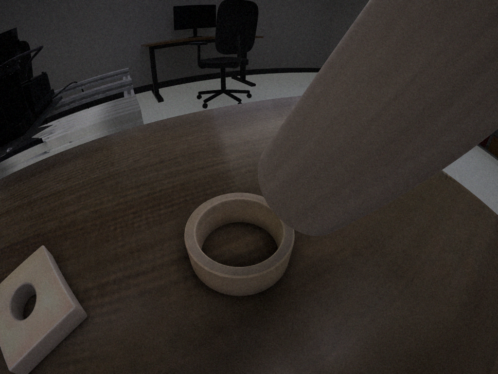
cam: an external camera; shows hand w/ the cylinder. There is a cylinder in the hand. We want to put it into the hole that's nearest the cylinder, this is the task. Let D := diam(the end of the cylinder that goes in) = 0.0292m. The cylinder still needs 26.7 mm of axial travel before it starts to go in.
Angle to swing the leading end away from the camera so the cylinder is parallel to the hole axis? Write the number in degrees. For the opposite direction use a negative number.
-19

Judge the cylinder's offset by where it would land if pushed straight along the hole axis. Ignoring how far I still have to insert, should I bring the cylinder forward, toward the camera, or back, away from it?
I should bring it back.

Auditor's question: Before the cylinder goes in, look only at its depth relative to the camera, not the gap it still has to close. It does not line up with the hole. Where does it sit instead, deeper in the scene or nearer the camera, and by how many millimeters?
Nearer the camera, 4.6 mm

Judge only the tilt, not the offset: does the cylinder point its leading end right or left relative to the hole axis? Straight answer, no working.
Left

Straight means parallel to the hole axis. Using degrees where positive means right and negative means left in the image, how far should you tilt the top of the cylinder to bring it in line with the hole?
-22°
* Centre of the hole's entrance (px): (239, 227)
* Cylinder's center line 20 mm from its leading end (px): (357, 139)
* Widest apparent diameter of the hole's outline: 90 px
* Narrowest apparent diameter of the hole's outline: 68 px
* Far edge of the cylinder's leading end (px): (311, 146)
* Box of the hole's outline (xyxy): [194, 197, 284, 266]
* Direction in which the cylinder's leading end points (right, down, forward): [-0.35, 0.45, 0.82]
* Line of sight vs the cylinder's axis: 45°
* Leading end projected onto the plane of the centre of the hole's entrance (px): (292, 243)
